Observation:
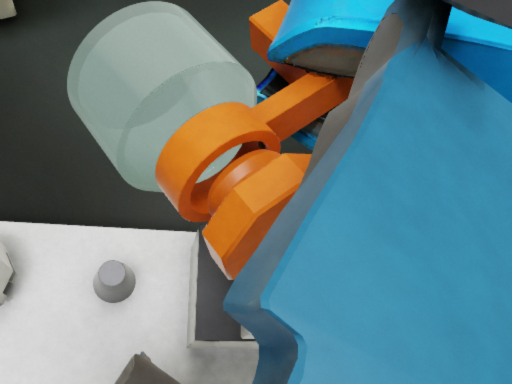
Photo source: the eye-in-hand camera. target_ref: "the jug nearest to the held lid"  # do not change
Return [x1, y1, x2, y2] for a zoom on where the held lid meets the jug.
[150, 90, 320, 260]
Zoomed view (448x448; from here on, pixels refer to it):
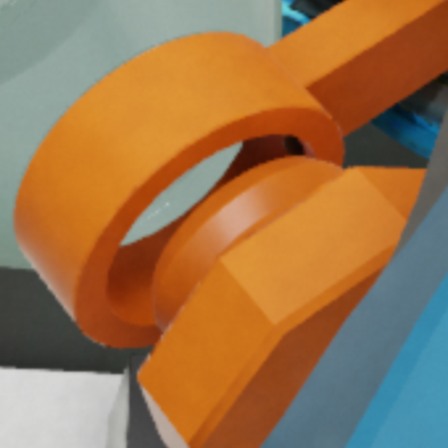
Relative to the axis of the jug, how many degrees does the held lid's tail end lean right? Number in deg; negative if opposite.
0
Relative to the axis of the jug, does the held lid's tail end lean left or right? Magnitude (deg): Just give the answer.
0°
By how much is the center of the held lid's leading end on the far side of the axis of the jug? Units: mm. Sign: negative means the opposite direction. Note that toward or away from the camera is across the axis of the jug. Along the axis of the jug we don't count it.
+4.7
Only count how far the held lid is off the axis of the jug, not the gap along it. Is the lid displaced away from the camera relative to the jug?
Yes
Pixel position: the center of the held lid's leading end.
[243, 239]
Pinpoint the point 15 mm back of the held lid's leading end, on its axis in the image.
[315, 323]
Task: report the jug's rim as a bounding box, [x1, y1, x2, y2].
[106, 134, 318, 326]
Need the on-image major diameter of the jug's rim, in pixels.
259 px
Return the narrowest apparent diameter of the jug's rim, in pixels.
122 px
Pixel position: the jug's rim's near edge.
[171, 183]
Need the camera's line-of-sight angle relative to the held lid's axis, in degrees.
63°
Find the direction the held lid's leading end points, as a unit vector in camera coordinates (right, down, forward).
[-0.59, -0.69, 0.43]
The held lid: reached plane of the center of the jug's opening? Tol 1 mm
Yes
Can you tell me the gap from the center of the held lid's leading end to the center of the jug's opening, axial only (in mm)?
0.6 mm
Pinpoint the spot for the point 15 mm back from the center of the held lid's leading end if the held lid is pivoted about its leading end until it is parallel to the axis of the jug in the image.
[315, 323]
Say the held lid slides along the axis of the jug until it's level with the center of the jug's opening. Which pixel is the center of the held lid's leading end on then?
[240, 236]
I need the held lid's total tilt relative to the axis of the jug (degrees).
0°
